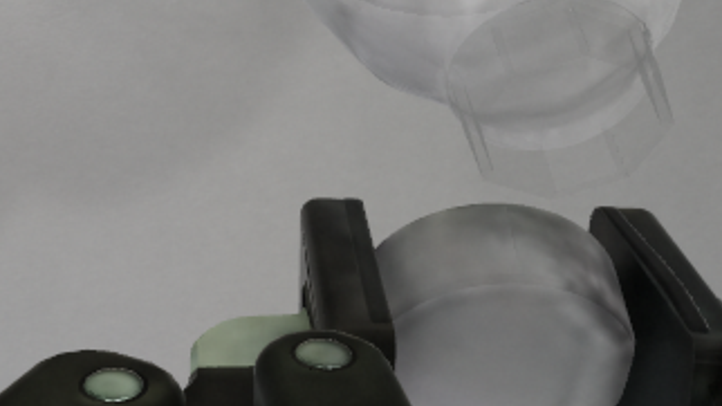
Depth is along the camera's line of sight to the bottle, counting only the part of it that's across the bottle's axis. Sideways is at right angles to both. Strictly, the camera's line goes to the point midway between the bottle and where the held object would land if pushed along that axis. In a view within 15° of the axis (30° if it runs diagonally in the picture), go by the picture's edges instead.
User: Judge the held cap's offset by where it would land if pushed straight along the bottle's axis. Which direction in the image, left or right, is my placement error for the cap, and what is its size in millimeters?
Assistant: Left, 14.7 mm
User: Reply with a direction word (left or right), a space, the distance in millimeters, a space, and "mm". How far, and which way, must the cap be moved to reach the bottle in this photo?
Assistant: right 14.7 mm
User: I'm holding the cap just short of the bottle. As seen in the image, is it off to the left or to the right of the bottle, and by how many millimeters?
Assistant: To the left, 14.7 mm
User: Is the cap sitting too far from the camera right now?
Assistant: Yes
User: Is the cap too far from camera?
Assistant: Yes
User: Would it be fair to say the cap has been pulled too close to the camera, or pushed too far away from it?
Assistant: pushed
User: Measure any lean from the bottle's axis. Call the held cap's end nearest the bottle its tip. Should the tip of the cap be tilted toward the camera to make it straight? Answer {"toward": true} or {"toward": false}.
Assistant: {"toward": true}
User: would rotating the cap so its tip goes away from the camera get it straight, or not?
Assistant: no
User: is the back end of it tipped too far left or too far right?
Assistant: left
